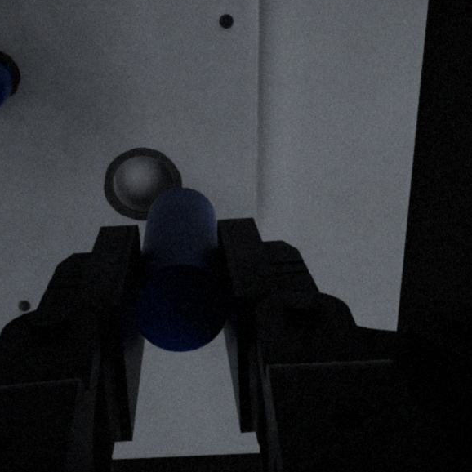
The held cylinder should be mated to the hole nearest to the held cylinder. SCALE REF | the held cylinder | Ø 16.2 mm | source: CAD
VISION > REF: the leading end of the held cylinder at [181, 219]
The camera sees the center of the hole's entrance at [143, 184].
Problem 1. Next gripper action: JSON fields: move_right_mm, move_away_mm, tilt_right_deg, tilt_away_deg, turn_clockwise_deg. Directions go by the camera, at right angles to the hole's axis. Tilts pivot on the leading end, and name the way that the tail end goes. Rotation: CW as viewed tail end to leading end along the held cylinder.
{"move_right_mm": -10.6, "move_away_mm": 3.3, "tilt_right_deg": 1, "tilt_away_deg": 3, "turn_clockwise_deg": 0}
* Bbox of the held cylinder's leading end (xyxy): [147, 186, 215, 251]
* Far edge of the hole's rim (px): [141, 212]
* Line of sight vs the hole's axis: 19°
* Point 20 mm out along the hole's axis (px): [139, 209]
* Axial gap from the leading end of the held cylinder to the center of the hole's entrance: 34 mm
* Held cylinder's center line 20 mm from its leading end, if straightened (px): [182, 254]
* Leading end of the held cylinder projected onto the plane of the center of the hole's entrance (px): [180, 176]
